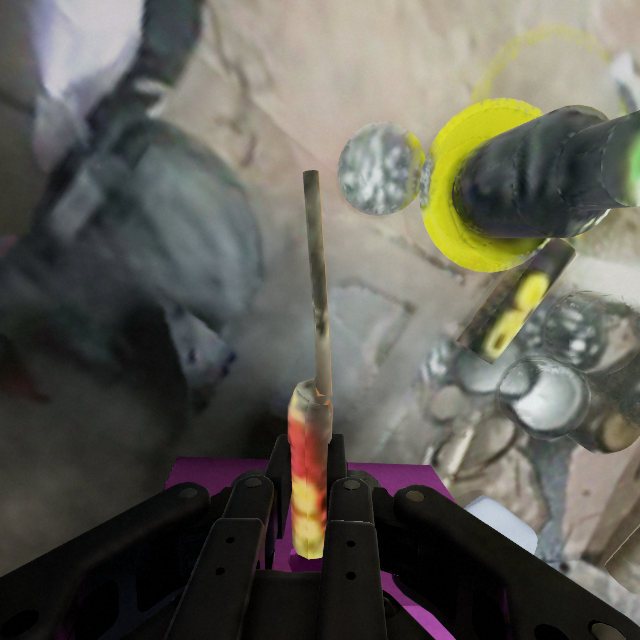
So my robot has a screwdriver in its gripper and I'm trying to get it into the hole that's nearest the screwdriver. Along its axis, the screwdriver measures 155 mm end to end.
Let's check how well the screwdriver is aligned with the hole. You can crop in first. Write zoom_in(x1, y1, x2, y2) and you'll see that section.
zoom_in(200, 350, 490, 640)
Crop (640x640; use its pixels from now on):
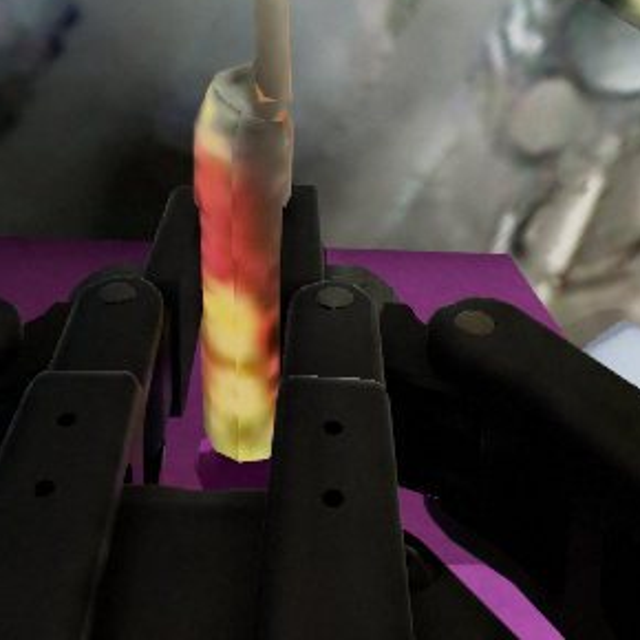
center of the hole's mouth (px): (240, 465)
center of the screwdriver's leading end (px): (249, 424)
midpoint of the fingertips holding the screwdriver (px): (245, 236)
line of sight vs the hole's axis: 45 degrees
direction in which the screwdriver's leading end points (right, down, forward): [0.02, 0.97, 0.23]
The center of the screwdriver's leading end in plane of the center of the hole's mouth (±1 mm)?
no
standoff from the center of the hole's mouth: 13.9 mm
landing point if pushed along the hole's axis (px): (241, 482)
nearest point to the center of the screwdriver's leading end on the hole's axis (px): (248, 408)
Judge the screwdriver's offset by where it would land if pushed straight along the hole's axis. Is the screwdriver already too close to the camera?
Yes
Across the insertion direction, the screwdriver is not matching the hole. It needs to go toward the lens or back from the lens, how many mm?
Back from the lens, 4.0 mm.
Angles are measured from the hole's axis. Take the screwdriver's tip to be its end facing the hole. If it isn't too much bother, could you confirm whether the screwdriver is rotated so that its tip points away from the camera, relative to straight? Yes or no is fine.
Yes
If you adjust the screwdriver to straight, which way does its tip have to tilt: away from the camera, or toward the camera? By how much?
Toward the camera, 2 degrees
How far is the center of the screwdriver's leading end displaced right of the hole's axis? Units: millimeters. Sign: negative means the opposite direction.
0.7
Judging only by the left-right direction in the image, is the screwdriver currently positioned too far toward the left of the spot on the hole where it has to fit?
No
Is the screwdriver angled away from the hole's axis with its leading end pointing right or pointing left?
right
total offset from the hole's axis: 4.1 mm
